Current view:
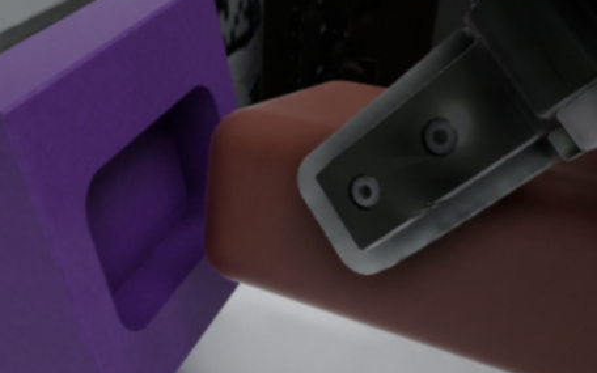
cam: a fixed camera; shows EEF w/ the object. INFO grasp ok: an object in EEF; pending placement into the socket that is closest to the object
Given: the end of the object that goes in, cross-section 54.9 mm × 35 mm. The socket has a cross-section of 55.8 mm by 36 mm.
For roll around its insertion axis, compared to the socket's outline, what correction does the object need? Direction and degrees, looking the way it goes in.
Counterclockwise 14.0°

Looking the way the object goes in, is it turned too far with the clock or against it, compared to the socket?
With it

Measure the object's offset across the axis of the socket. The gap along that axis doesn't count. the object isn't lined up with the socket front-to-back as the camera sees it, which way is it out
back, away from the camera

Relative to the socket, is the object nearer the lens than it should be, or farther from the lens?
Farther

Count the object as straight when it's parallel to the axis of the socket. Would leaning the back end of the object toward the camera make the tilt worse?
Yes

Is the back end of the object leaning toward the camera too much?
Yes

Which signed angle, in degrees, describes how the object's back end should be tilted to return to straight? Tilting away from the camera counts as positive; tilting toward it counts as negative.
+2.0°

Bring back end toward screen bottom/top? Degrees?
Toward screen top, 12.9°

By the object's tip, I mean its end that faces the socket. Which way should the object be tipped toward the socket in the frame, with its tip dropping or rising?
dropping

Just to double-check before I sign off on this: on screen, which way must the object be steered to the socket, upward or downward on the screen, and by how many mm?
Downward, 8 mm
